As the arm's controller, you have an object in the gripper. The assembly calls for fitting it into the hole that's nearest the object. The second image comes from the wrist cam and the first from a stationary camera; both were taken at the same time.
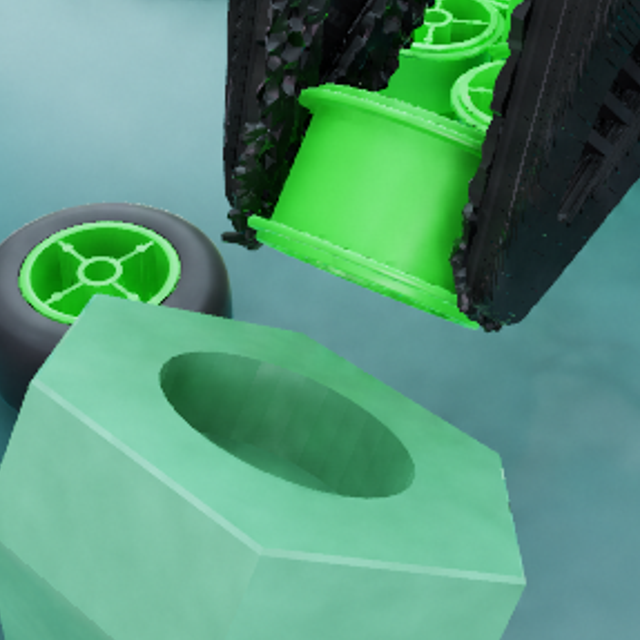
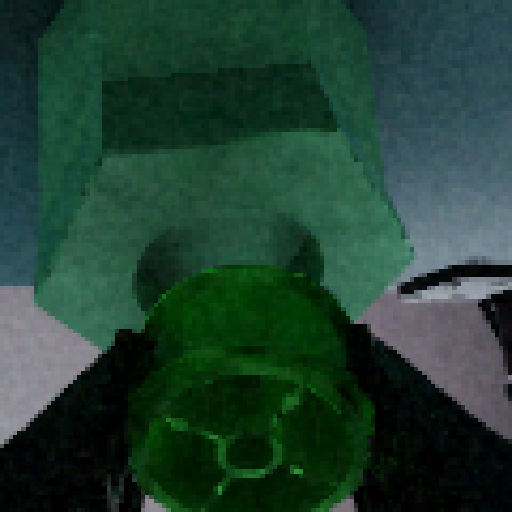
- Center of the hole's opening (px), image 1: [287, 419]
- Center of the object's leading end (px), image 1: [364, 284]
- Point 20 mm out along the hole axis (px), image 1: [343, 284]
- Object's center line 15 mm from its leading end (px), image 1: [407, 178]
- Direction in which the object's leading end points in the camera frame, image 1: [-0.38, 0.92, -0.04]
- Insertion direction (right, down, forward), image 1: [-0.33, 0.91, 0.26]
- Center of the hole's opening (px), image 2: [230, 281]
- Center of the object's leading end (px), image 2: [247, 350]
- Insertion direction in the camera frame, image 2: [-0.14, -0.71, 0.69]
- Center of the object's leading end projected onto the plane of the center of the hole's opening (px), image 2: [231, 262]
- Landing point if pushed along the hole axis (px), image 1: [308, 415]
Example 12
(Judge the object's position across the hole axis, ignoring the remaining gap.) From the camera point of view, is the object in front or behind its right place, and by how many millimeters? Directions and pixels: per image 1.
Behind, 4.4 mm
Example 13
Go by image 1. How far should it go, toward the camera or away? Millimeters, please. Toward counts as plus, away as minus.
+4.4 mm
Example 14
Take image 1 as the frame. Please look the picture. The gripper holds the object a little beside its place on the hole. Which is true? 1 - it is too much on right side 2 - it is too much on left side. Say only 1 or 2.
1
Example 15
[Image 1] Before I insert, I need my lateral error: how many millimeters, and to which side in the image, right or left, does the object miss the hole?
2.4 mm, right
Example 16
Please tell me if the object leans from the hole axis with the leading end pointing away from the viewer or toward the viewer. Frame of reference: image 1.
Toward
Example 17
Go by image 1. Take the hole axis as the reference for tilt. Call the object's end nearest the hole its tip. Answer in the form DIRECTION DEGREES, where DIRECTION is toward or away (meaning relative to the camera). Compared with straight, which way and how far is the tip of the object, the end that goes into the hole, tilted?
toward 17
